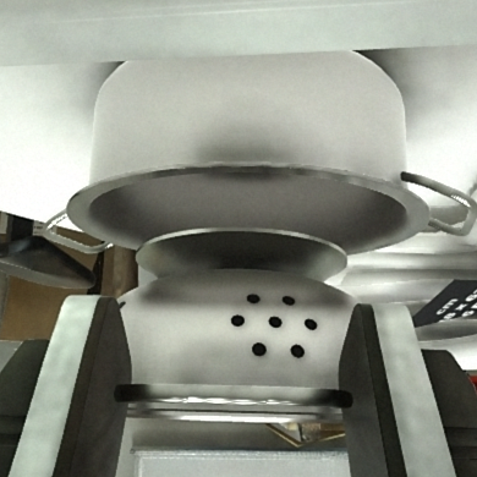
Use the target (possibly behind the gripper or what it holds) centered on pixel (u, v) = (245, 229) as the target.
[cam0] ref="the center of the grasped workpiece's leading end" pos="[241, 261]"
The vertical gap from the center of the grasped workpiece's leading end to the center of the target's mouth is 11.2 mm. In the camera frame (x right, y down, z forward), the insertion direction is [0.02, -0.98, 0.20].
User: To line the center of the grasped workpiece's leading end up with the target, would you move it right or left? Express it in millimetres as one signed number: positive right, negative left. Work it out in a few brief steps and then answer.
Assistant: Leading end at [241, 261], target at [245, 229]
Gap along the axis ≈ 11.2 mm
Pushed straight in, it lands at [241, 221]
Its miss has a component of 4.1 px left
Scale that way ≈ 3.54 px/mm
Offset = 4.1 / 3.54 = 1.2 mm
Final answer: 1.2
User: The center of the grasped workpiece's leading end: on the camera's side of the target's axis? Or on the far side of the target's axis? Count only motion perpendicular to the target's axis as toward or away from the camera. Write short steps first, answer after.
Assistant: Leading end at [241, 261], target at [245, 229]
Gap along the axis ≈ 11.2 mm
Pushed straight in, it lands at [241, 221]
Its miss has a component of 7.4 px towards the camera
Scale that way ≈ 0.9 px/mm
Offset = 7.4 / 0.9 = 8.2 mm
Final answer: camera's side
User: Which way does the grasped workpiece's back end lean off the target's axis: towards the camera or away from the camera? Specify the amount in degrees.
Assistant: towards, 5 degrees
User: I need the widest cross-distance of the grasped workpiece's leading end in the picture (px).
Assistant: 211 px
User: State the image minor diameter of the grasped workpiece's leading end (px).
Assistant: 58 px
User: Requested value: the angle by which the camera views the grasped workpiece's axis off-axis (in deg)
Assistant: 74 degrees
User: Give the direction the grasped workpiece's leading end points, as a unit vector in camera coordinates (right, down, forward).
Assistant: [0.02, -0.96, 0.28]
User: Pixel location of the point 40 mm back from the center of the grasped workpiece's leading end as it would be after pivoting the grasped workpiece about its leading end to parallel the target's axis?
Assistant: [238, 415]
